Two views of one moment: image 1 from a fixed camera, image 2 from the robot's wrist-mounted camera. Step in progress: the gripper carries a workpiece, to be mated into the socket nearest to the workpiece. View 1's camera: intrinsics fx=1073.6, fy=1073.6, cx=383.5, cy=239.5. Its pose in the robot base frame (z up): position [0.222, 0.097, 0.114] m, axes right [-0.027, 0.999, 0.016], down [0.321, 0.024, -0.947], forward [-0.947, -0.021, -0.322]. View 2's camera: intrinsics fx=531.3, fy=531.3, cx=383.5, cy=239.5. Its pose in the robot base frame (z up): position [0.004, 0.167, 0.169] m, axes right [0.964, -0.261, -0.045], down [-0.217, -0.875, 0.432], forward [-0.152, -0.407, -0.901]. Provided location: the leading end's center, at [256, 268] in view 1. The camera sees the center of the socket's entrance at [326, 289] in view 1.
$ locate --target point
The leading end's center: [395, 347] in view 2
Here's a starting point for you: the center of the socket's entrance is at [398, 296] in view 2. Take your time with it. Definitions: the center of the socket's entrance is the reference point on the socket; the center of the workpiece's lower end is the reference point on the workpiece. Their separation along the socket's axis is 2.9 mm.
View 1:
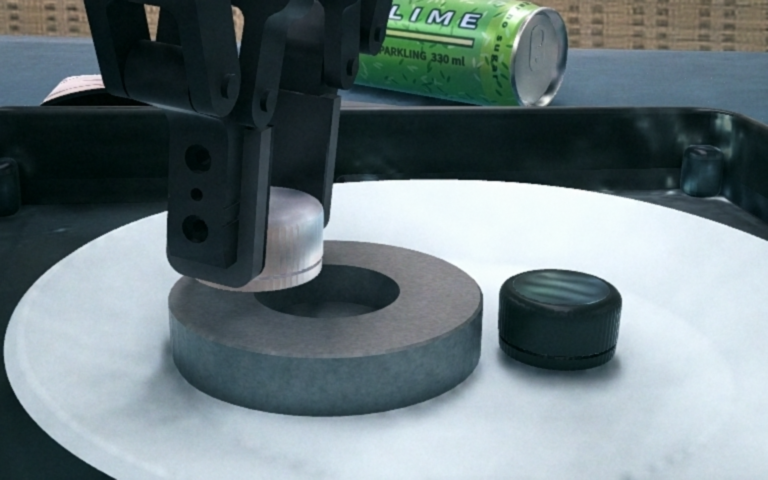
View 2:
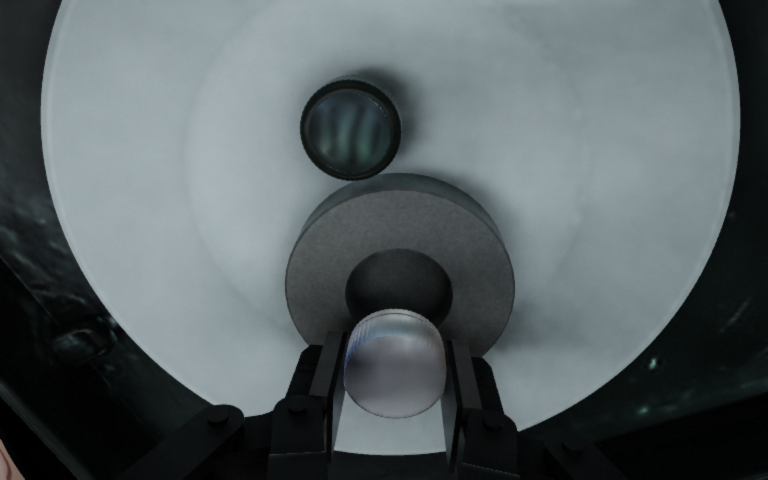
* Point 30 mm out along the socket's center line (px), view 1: [326, 170]
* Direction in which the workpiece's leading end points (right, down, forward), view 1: [-0.01, 0.95, 0.32]
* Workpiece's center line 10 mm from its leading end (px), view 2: [394, 367]
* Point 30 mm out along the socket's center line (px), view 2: [396, 353]
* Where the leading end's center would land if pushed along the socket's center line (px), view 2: [395, 342]
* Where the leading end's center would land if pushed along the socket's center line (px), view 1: [256, 279]

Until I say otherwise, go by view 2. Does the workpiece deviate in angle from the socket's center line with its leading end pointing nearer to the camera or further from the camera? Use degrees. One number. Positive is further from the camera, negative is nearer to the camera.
0

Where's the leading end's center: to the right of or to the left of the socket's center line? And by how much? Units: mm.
0.3 mm left

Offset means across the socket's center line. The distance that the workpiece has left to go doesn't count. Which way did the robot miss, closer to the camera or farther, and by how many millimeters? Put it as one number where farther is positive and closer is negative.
+18.8 mm

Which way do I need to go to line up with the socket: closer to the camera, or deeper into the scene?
Closer to the camera.

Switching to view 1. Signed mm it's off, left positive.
17.1 mm

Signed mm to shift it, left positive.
-17.1 mm
